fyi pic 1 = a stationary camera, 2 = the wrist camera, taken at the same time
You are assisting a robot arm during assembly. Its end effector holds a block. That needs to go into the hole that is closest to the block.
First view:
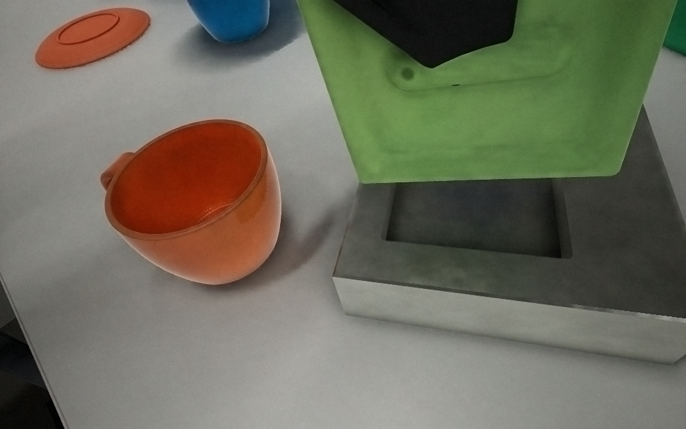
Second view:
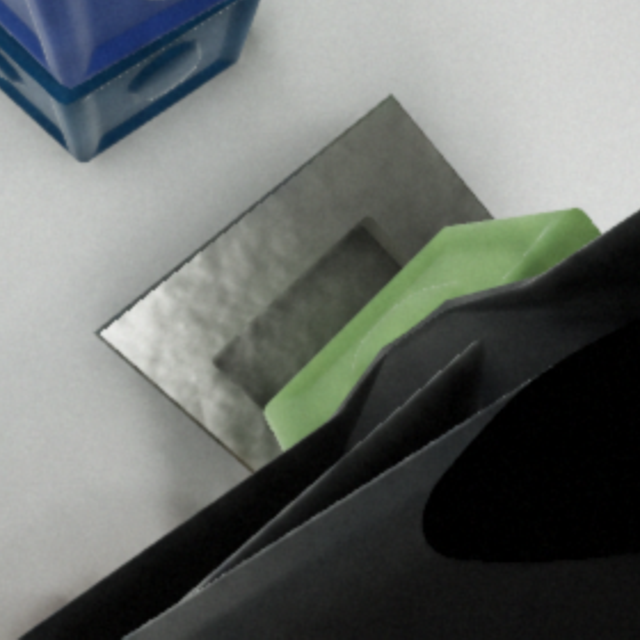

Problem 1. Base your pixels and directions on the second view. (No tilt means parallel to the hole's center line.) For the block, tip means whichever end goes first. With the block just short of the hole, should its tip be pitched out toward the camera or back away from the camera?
Out toward the camera
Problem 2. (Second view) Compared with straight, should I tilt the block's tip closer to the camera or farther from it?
Closer to the camera.
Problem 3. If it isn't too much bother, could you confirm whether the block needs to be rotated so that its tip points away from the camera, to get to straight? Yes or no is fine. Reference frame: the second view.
No
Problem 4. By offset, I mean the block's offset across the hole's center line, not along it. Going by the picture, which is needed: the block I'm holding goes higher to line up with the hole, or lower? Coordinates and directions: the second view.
higher
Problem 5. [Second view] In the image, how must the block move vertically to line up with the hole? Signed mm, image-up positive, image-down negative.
+6.7 mm
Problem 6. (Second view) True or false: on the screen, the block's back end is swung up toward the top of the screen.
False
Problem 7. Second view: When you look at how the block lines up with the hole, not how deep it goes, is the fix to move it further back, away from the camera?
No
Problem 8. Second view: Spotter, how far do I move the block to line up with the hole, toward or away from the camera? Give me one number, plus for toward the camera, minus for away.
+6.1 mm
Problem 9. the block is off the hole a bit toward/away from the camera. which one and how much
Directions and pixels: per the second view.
away, 6.1 mm
